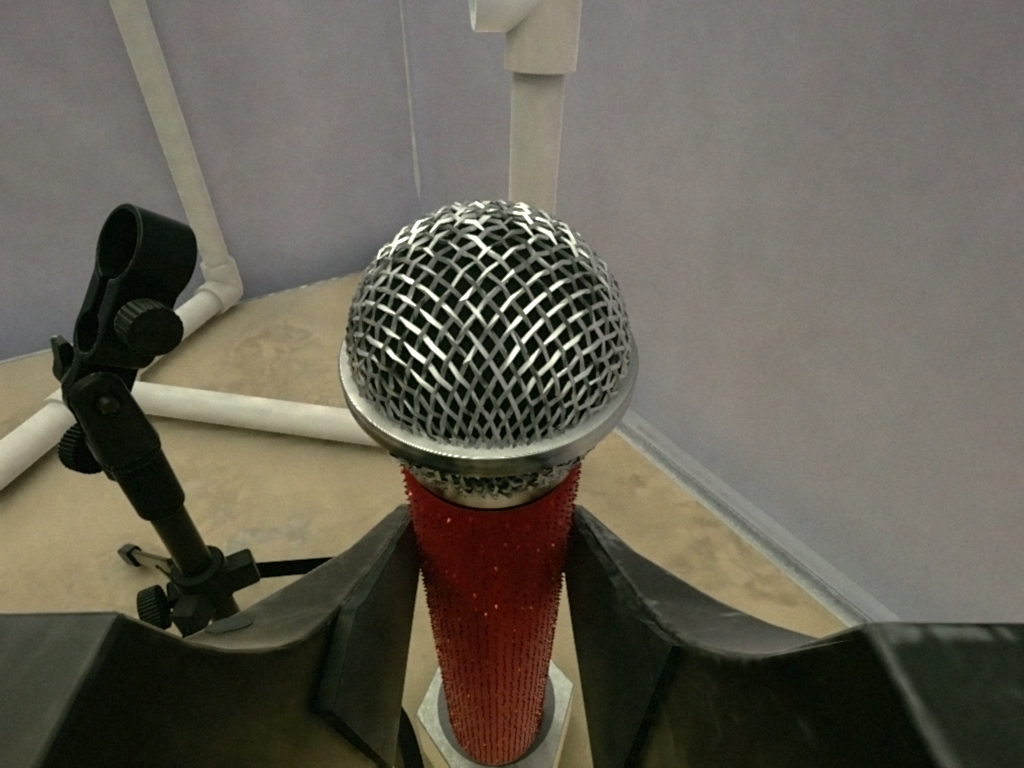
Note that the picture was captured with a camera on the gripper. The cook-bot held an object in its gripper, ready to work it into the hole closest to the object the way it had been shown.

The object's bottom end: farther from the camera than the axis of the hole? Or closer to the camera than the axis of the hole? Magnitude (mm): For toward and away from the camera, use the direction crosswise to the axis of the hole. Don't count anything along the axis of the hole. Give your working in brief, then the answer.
Leading end at [495, 714], hole at [496, 699]
Gap along the axis ≈ 3.3 mm
Pushed straight in, it lands at [495, 717]
Its miss has a component of 18.2 px closer to the camera
Scale that way ≈ 2.41 px/mm
Offset = 18.2 / 2.41 = 7.6 mm
Answer: 7.6 mm closer
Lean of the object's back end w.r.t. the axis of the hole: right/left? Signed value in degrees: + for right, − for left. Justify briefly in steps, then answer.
Leading end at [495, 714]
50 mm back along its center line: [495, 672]
If it were straight, that would be at [493, 657]
The difference has a component of 1.0 px right
At about 2.65 px/mm, that's 1.0 / 2.65 = 0.4 mm
Its back end leans asin(0.4 / 50) = 0° that way
Answer: 0
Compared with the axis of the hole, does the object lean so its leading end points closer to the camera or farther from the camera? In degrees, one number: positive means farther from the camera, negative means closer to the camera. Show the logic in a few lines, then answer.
If it were straight, the object would be seen about 22° from end-on
It's seen about 16° from end-on
Its back end leans 22 - 16 = 6° closer to the camera, so its leading end points farther from the camera
Answer: 6
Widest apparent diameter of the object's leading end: 98 px
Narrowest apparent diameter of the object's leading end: 86 px
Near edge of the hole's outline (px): [498, 755]
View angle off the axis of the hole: 23°
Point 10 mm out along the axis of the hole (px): [496, 688]
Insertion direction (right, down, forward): [0.00, 0.80, 0.60]
